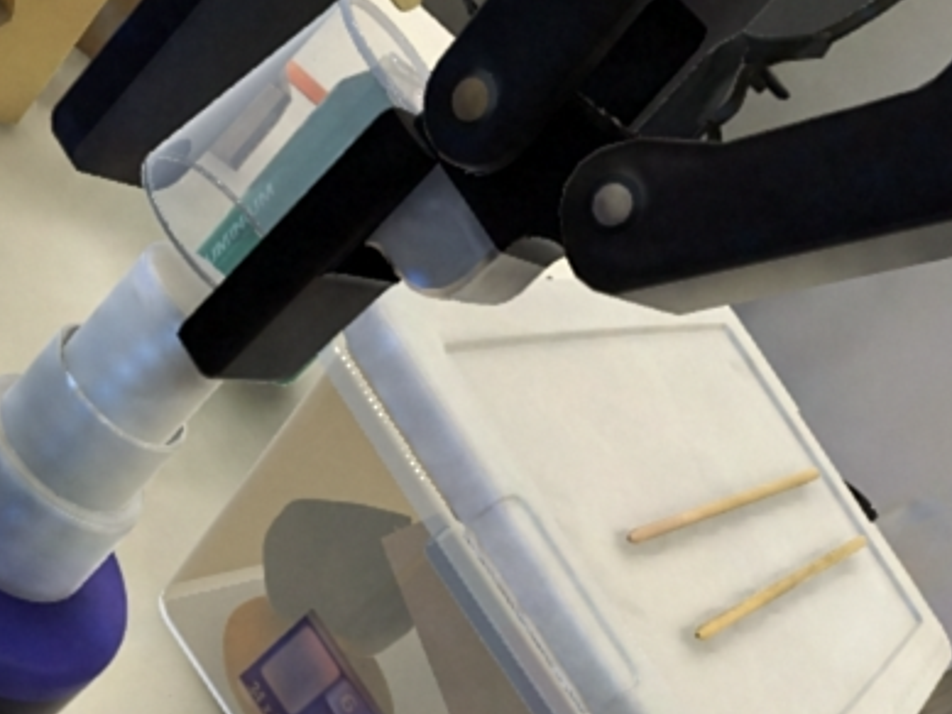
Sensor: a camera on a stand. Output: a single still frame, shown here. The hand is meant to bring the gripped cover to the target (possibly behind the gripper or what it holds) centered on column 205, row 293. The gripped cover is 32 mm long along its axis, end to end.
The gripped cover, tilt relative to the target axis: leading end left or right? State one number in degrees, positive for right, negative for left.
-4

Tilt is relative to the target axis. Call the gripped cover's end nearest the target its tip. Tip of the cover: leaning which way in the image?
Left

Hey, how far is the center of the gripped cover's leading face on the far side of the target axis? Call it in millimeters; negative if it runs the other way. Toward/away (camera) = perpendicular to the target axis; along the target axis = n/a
7

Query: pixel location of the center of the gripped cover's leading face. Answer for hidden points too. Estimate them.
(219, 240)

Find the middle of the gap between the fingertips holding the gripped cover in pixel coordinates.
(167, 261)

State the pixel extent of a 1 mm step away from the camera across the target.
3.3

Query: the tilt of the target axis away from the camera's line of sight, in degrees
66°

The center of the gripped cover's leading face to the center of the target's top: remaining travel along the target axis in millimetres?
3 mm

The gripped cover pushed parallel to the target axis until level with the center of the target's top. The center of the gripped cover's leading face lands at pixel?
(202, 259)
